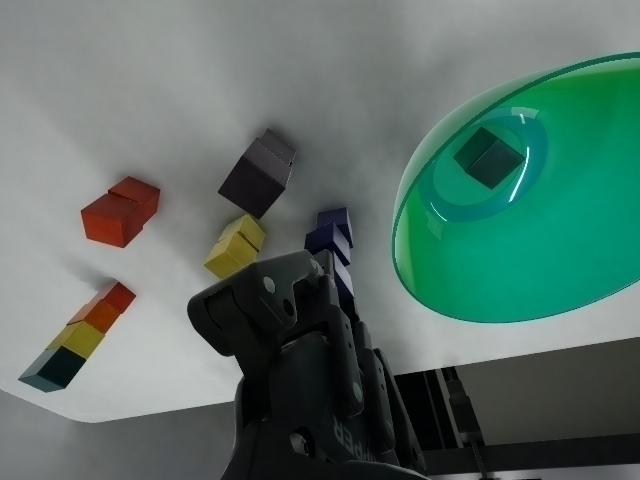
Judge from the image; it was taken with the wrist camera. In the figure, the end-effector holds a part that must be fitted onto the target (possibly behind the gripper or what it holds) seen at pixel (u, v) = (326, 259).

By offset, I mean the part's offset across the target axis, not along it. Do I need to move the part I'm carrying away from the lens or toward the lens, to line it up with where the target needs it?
I need to move it toward the lens.

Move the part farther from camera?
No

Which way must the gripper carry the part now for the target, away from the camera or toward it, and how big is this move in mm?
Toward the camera, 4.7 mm.

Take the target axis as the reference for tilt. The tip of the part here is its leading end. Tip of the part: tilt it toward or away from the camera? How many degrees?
Toward, 11°
